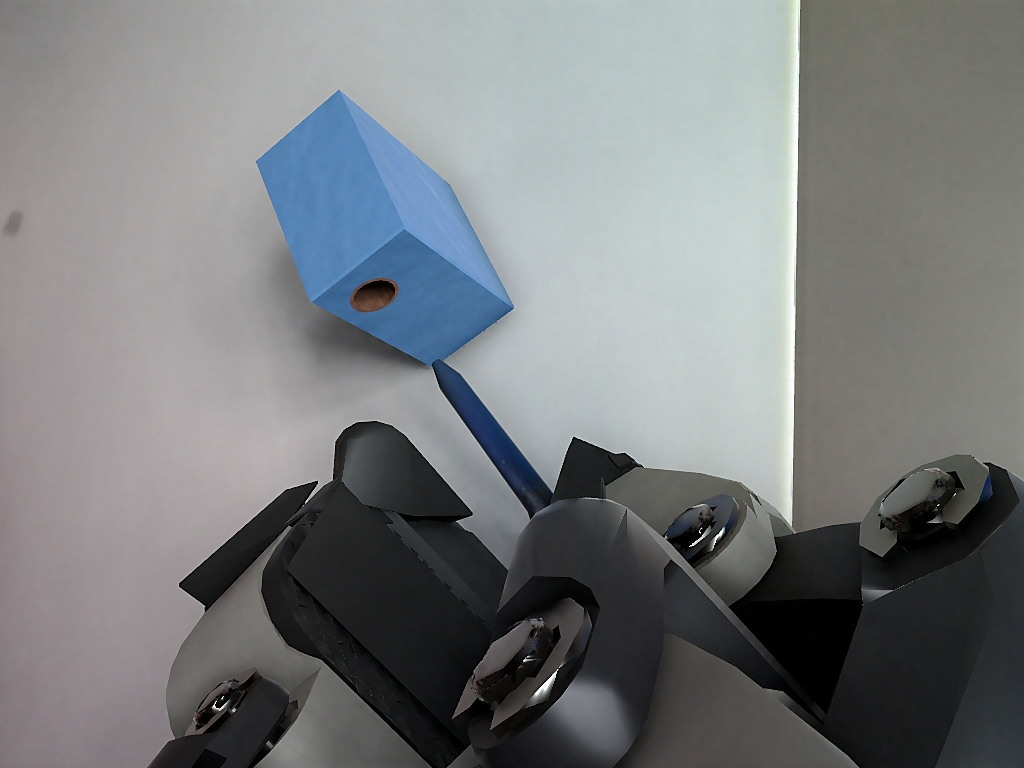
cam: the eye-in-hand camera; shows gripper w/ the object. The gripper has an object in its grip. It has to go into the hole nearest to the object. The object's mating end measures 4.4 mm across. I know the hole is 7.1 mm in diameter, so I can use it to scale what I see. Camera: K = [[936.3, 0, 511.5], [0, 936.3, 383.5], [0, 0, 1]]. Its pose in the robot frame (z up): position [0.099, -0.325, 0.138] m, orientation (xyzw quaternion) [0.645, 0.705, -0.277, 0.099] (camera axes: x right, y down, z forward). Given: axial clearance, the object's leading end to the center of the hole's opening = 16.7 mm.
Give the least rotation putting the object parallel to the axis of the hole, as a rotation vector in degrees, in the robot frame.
[9, -12, -6]

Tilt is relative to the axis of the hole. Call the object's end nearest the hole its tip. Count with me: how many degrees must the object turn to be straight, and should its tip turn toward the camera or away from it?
11.0 degrees, away from the camera.

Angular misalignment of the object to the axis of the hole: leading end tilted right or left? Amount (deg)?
Left, 11.8°

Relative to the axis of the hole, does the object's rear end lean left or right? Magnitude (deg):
Right, 11.8°

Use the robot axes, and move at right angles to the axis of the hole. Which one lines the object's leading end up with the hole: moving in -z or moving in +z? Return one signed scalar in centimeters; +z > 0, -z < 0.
0.15

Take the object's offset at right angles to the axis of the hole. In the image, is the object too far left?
No

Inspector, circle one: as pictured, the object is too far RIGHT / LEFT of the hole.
Right

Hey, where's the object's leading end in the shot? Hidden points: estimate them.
(435, 362)

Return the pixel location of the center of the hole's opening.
(374, 295)

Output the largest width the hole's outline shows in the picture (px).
44 px

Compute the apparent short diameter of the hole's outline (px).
27 px

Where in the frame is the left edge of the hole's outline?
(353, 304)

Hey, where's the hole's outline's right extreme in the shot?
(394, 286)

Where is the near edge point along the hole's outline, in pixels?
(368, 282)

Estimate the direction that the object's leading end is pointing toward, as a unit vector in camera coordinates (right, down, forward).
[-0.59, -0.76, 0.29]

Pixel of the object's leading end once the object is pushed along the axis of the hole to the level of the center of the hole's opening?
(399, 282)

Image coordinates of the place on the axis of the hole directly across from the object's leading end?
(409, 375)
